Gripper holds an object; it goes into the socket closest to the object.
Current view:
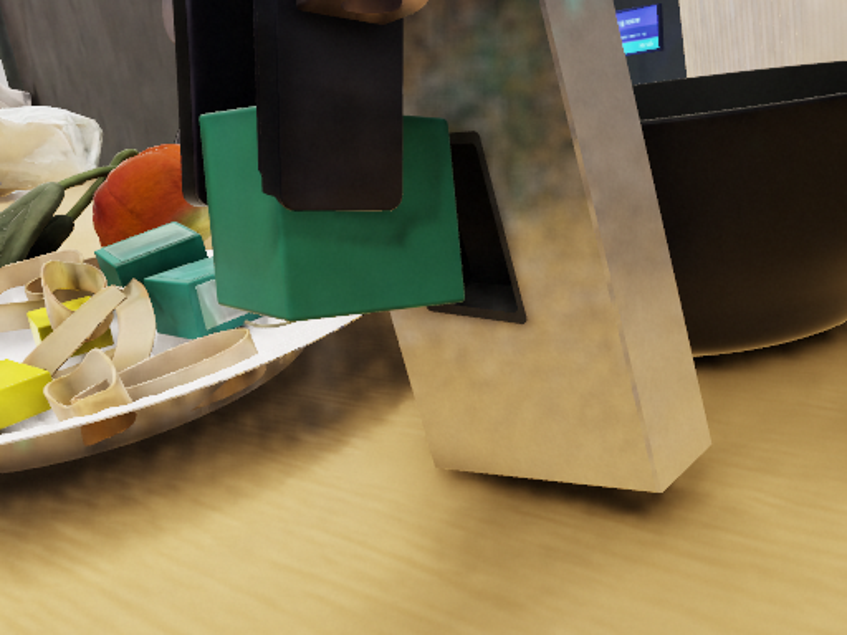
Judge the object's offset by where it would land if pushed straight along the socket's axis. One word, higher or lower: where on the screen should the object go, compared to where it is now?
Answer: lower
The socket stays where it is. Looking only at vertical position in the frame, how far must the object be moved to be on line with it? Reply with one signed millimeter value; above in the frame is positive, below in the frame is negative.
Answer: -5.3 mm
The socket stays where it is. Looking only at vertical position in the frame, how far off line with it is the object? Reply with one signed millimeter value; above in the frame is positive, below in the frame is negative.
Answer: +5.3 mm
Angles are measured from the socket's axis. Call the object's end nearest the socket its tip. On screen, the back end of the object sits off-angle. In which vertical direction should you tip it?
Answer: Down
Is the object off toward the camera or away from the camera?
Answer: toward the camera
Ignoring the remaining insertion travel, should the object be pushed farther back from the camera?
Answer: Yes.
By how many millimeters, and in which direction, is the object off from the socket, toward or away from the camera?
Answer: 3.5 mm toward the camera
